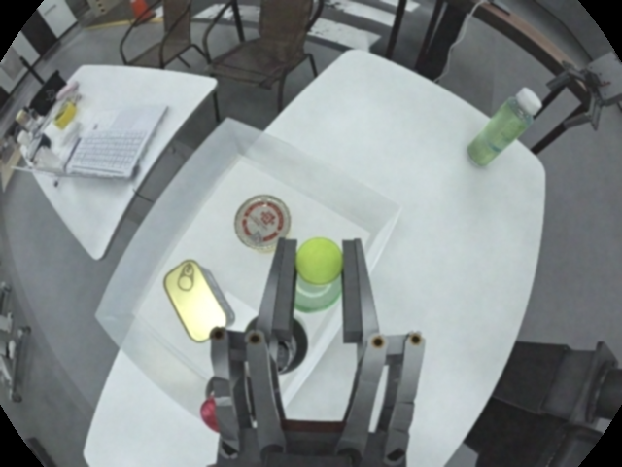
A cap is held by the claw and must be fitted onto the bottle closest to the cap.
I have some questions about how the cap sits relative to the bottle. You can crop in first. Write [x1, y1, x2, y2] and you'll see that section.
[270, 220, 370, 320]
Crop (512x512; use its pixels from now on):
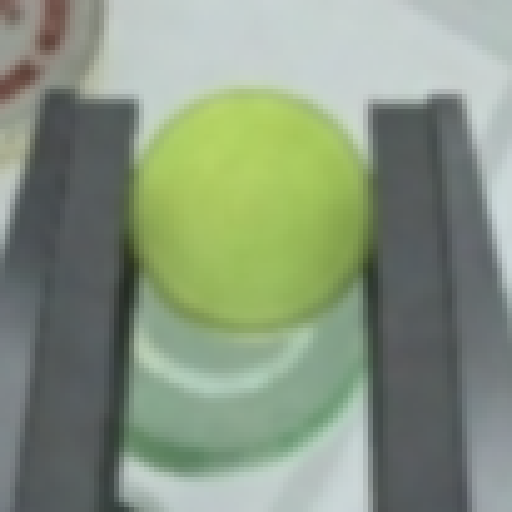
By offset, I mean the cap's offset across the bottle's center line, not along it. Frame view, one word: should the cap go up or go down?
down
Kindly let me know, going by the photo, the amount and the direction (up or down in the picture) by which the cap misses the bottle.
Up, 6.0 mm
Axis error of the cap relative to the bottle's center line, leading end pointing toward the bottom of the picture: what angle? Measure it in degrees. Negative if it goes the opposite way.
0.1
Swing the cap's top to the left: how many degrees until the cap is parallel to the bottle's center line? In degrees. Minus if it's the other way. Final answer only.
-3.3
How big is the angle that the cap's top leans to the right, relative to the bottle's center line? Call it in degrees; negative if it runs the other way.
-3.3
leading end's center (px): (252, 223)
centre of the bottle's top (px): (220, 285)
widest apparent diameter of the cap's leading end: 238 px
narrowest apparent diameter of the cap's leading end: 233 px
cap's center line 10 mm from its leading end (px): (251, 211)
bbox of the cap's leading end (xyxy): [134, 109, 371, 341]
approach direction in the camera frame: [-0.01, 0.27, 0.96]
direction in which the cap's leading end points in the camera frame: [0.05, 0.27, 0.96]
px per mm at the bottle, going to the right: 7.0
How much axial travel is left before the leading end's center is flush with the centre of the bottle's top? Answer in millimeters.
Unclear from nearly end-on: about 4 to 23 mm. A look from the side would settle it.
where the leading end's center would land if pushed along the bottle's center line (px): (247, 243)
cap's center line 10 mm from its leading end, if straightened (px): (256, 211)
